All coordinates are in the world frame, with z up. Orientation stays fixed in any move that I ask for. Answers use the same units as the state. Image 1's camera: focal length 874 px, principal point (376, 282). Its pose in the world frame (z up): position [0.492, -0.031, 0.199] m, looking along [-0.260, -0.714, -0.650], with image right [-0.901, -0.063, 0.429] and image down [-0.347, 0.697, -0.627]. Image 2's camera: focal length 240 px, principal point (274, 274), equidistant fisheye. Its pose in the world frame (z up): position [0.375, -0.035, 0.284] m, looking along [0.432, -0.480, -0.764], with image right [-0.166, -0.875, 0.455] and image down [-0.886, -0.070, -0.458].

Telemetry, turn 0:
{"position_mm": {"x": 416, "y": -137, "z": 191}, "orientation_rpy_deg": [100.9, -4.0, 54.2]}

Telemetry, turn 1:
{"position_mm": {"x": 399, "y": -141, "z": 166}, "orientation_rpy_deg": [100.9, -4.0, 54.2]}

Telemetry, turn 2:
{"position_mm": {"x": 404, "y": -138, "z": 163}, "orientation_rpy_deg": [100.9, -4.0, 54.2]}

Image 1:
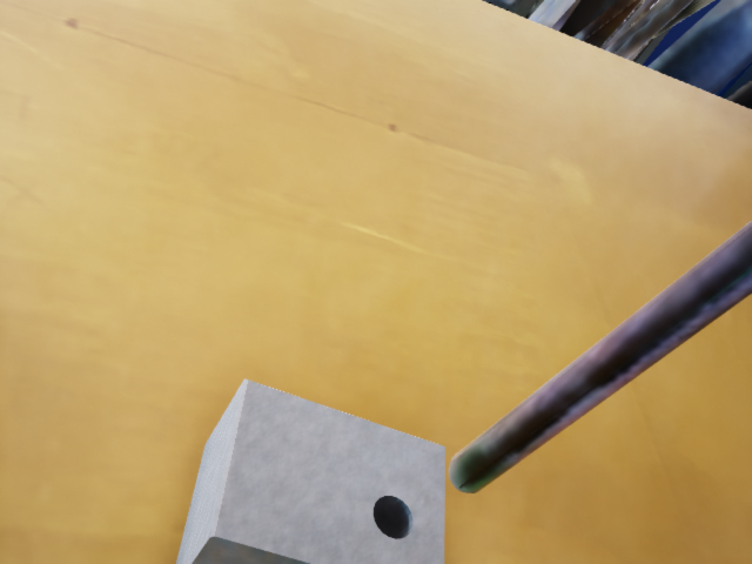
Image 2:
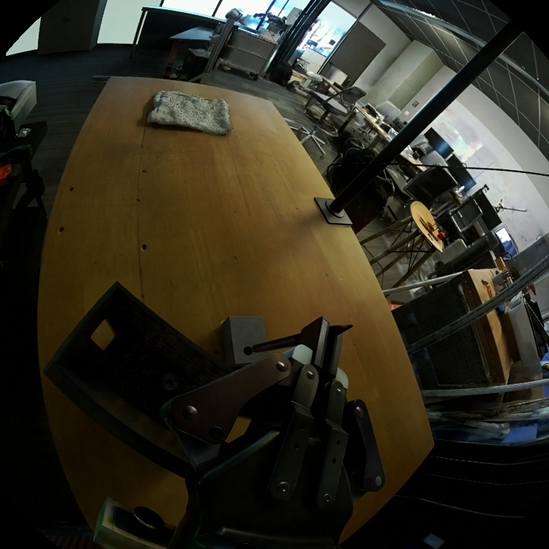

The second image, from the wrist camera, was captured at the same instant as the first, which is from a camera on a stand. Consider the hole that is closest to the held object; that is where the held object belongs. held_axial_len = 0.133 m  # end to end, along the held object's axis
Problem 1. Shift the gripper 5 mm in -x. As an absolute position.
{"x": 399, "y": -138, "z": 163}

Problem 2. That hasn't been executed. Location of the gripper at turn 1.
{"x": 399, "y": -141, "z": 166}

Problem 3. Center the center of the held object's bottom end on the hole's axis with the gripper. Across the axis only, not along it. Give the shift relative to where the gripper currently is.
{"x": 3, "y": -4, "z": 0}
